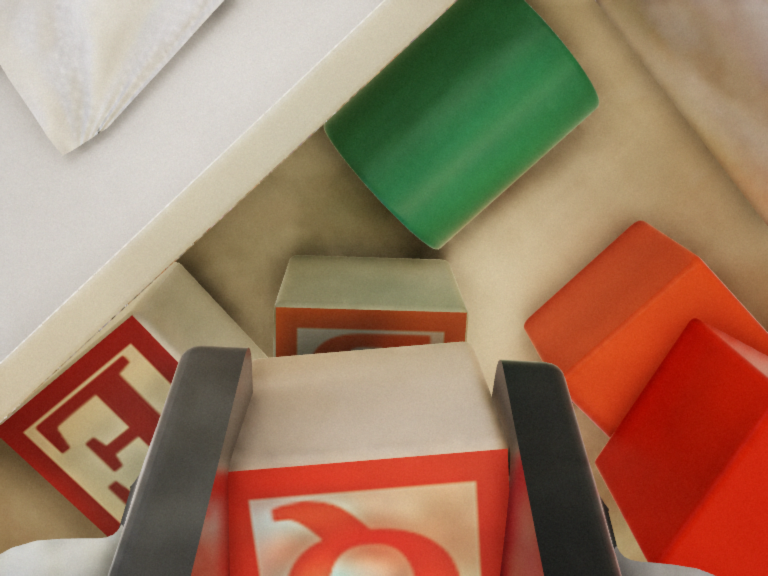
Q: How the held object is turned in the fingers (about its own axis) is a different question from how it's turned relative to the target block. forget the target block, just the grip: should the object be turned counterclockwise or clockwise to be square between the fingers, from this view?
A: clockwise
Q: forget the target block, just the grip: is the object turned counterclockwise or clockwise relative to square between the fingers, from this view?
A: counterclockwise
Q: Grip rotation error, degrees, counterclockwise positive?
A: +7°
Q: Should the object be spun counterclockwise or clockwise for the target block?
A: Clockwise
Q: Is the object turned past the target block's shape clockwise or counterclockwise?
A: counterclockwise
